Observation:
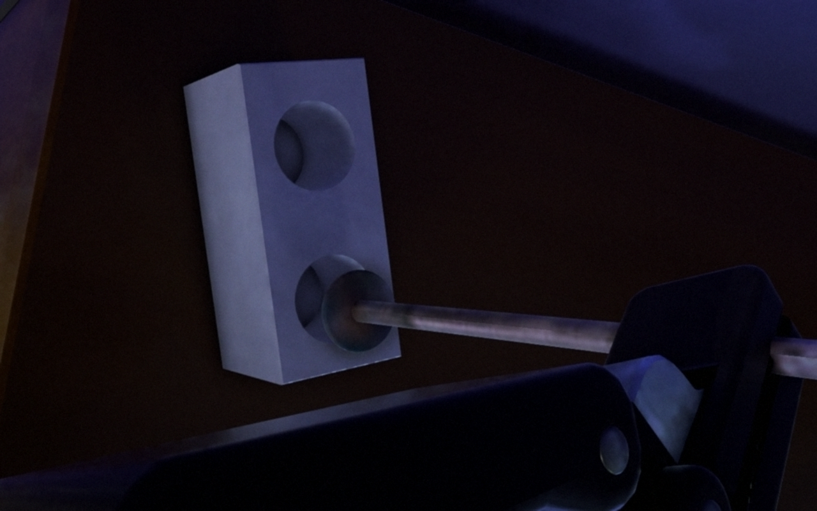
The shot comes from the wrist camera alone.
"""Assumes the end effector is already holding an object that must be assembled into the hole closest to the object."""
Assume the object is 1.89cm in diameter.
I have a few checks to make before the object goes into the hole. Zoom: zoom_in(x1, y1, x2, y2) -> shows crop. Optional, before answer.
zoom_in(290, 160, 640, 510)
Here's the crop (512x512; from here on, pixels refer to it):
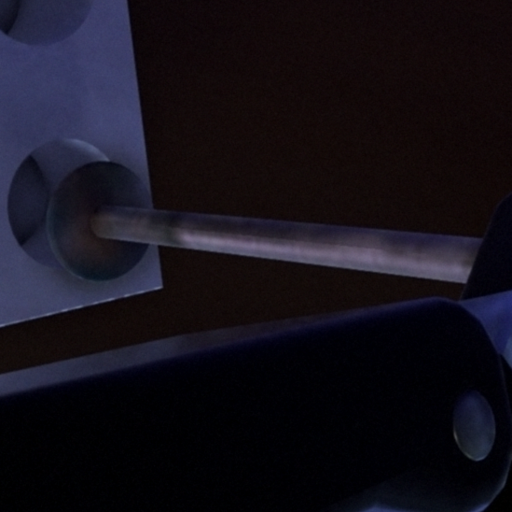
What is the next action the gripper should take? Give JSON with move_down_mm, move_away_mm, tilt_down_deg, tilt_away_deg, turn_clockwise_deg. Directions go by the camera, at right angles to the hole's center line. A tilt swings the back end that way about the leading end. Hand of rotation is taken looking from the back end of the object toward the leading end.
{"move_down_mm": -2.2, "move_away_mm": -1.3, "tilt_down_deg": 0, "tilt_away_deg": -1, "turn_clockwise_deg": 0}
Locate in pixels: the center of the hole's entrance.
(66, 203)
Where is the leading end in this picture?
(98, 220)
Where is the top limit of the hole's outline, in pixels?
(73, 138)
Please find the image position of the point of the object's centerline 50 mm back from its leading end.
(294, 241)
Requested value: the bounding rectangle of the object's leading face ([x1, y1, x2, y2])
[45, 160, 148, 280]
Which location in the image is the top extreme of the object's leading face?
(104, 160)
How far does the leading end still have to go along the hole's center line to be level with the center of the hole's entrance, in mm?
8.8 mm
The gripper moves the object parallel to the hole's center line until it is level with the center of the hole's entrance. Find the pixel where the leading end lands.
(72, 217)
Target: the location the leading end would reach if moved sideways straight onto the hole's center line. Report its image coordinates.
(92, 206)
